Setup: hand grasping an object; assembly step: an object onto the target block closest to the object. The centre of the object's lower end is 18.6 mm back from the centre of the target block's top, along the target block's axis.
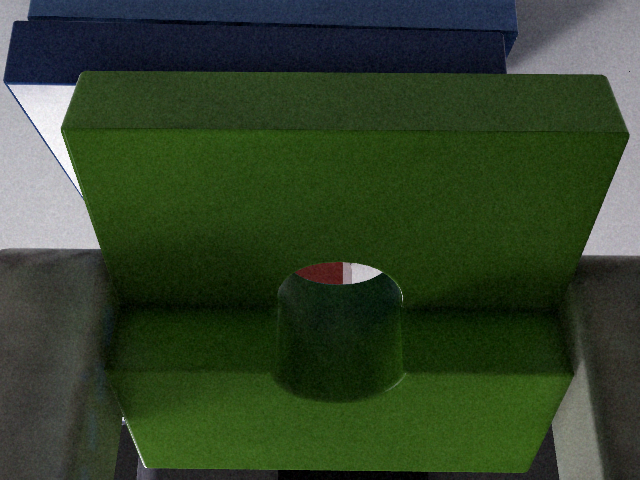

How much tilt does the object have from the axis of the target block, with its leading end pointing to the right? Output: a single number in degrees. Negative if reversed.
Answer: 1.0
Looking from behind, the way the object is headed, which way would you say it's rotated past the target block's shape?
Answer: Counterclockwise.
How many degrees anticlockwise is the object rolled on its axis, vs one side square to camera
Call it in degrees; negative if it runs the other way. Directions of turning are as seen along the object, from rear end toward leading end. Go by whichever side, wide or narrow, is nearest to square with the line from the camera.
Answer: -1.1
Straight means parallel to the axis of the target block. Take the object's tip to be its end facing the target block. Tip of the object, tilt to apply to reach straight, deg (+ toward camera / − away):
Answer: 21.2°
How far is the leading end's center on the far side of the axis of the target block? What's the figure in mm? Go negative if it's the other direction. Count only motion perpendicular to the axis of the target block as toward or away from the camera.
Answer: -23.1
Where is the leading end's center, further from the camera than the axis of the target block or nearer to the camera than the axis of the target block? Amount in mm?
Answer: 23.1 mm nearer
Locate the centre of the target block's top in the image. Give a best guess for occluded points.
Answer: (266, 190)
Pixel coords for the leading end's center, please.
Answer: (338, 246)
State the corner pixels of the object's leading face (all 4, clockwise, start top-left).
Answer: (77, 69), (610, 73), (508, 362), (162, 359)
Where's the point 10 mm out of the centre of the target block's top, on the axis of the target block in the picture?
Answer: (265, 243)
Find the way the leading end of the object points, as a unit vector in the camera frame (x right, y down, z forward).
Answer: [0.01, -0.75, 0.66]
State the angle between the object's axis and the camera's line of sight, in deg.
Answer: 49.4
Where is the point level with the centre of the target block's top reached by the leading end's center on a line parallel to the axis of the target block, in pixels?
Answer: (338, 130)
